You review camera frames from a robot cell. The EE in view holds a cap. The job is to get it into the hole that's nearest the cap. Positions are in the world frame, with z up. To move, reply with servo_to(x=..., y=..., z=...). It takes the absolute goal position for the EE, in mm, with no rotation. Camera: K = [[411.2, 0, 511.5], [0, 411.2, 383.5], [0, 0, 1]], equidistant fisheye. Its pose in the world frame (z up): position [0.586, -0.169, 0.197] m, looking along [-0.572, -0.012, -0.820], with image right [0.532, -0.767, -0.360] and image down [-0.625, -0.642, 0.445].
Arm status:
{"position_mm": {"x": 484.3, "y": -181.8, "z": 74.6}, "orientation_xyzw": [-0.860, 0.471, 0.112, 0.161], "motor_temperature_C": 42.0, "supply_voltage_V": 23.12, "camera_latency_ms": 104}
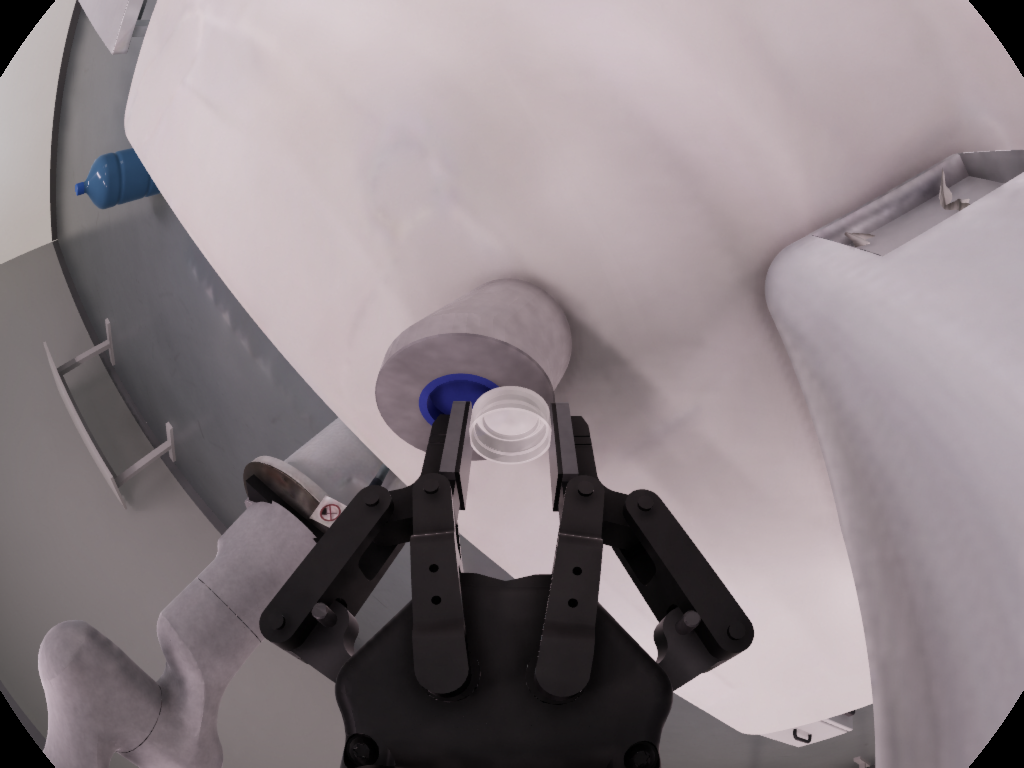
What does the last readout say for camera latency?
104 ms
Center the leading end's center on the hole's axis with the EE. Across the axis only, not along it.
servo_to(x=468.2, y=-169.4, z=80.6)
